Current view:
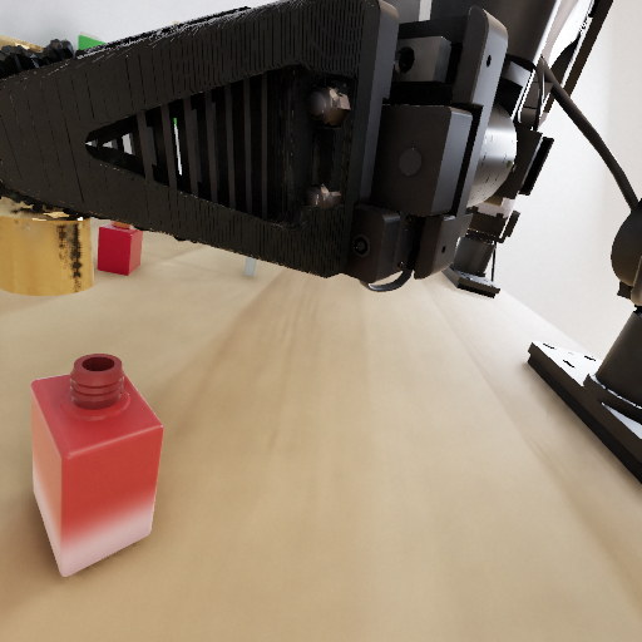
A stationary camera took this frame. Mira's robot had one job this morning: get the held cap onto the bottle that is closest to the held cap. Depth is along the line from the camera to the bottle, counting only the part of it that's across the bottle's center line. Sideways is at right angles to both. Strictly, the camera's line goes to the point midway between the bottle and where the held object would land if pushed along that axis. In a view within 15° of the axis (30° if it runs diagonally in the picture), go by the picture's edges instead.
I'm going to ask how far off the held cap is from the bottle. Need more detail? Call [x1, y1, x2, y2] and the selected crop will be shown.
[0, 140, 270, 410]
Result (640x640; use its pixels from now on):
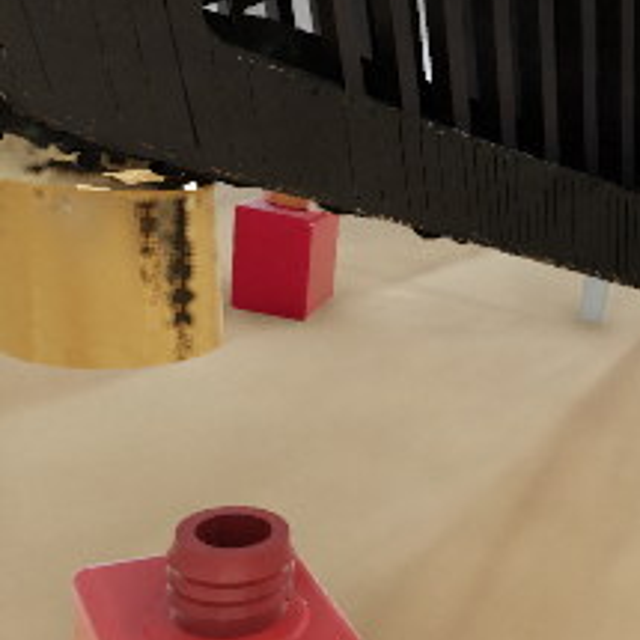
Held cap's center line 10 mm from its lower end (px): (103, 229)
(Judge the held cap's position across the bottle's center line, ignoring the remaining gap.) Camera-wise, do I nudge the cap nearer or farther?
nearer
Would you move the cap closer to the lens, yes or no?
Yes
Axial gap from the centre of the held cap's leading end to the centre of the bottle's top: 18 mm
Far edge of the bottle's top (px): (232, 504)
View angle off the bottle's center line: 59°
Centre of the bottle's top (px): (234, 530)
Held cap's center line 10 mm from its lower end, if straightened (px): (114, 231)
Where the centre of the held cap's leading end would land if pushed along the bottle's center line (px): (116, 504)
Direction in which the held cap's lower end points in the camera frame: [-0.17, 0.91, 0.37]
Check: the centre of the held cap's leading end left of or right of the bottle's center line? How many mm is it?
Left, 10 mm
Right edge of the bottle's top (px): (292, 527)
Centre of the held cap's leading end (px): (115, 336)
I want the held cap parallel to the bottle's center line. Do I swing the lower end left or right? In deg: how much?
Left, 5°
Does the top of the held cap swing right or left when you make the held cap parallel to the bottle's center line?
Right
